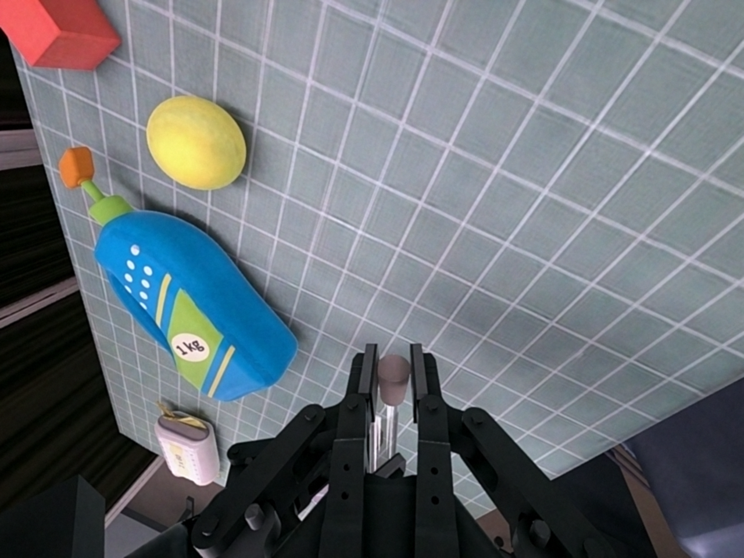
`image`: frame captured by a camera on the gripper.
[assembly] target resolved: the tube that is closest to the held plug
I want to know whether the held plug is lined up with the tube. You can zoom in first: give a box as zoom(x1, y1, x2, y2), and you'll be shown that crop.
zoom(340, 340, 440, 440)
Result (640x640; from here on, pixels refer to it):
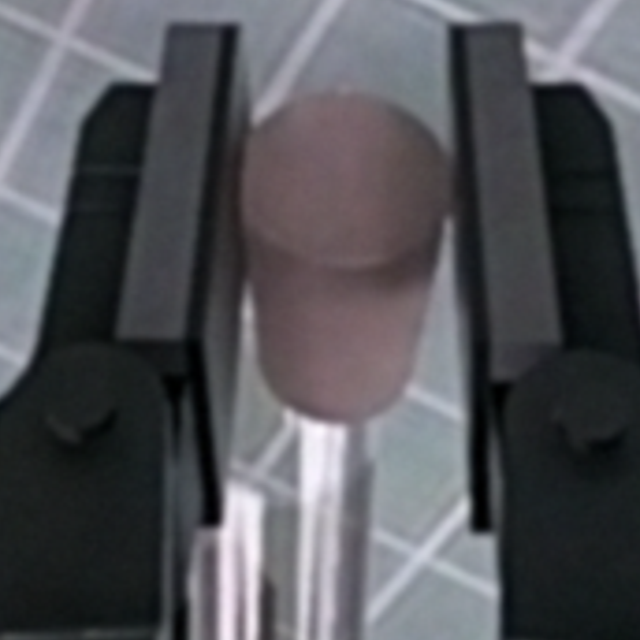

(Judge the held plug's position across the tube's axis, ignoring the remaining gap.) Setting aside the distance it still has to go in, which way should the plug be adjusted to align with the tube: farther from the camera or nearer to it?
Nearer

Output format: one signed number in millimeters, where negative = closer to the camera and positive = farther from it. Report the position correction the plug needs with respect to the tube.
-2.8

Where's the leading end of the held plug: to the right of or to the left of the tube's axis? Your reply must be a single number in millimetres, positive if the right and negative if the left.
4.7

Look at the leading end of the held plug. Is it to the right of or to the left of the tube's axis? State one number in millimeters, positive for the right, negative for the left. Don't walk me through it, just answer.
4.7

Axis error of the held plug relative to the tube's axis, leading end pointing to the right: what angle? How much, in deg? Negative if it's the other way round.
0

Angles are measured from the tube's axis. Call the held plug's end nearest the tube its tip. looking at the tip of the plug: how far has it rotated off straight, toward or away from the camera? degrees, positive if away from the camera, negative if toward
+3°
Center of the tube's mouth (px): [284, 410]
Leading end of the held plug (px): [335, 356]
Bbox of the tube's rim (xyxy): [198, 337, 370, 489]
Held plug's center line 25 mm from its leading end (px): [343, 190]
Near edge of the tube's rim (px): [280, 489]
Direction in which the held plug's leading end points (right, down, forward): [0.01, 0.82, 0.57]
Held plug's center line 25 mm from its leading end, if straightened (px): [344, 178]
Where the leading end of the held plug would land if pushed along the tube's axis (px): [333, 388]
